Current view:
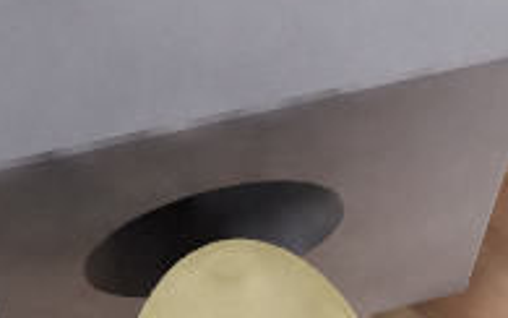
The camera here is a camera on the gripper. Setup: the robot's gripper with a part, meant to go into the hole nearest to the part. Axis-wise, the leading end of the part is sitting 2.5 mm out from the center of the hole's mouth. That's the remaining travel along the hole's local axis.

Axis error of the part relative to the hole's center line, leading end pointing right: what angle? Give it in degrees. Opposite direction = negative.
-1

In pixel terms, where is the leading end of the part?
(217, 249)

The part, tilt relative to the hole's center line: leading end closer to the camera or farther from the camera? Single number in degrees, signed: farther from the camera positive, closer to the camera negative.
3

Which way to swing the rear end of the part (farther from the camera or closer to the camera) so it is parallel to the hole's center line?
farther

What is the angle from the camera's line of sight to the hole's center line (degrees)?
68°

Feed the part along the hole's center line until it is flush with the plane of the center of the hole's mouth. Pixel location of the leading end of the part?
(213, 231)

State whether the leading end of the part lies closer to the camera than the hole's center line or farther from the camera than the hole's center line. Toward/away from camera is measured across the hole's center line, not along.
closer

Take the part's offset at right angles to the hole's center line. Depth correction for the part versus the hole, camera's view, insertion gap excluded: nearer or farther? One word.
farther

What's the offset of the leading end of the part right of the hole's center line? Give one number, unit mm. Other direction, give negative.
0.0

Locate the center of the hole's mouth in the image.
(216, 242)
